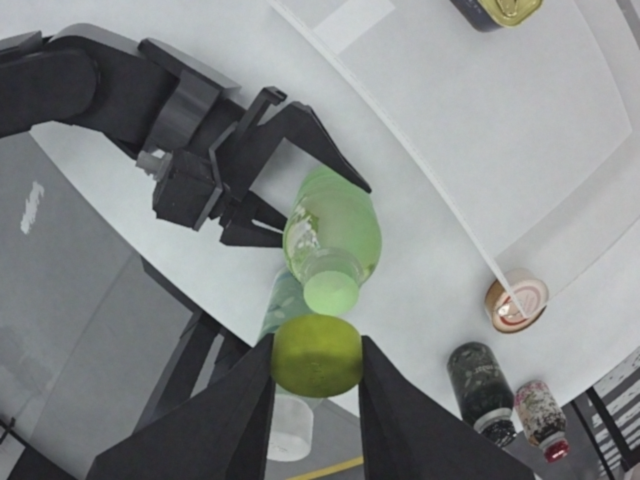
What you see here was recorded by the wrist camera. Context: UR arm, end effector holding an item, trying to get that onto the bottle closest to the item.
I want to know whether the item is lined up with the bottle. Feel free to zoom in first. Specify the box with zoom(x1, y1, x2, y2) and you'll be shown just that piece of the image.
zoom(200, 180, 440, 420)
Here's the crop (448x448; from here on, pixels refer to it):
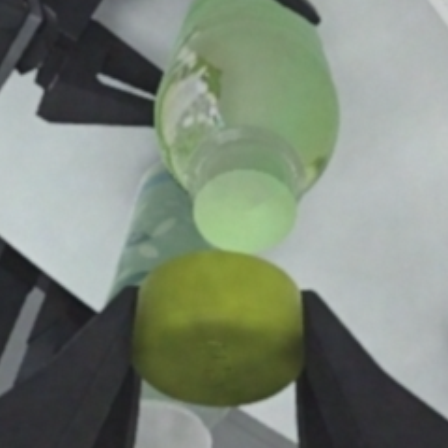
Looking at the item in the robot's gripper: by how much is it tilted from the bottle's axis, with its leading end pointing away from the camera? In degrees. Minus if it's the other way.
-7
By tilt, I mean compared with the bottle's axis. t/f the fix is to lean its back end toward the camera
true
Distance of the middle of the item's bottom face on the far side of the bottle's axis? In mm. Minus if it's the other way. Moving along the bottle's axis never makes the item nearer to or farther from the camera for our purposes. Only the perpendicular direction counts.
-7.8
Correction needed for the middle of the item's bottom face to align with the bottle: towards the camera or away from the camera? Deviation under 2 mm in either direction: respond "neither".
away
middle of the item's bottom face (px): (219, 307)
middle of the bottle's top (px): (245, 214)
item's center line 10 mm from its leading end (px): (217, 351)
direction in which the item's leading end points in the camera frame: [0.03, -0.53, 0.85]
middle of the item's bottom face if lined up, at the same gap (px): (243, 336)
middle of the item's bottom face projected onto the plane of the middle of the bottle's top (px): (227, 186)
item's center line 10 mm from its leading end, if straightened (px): (217, 346)
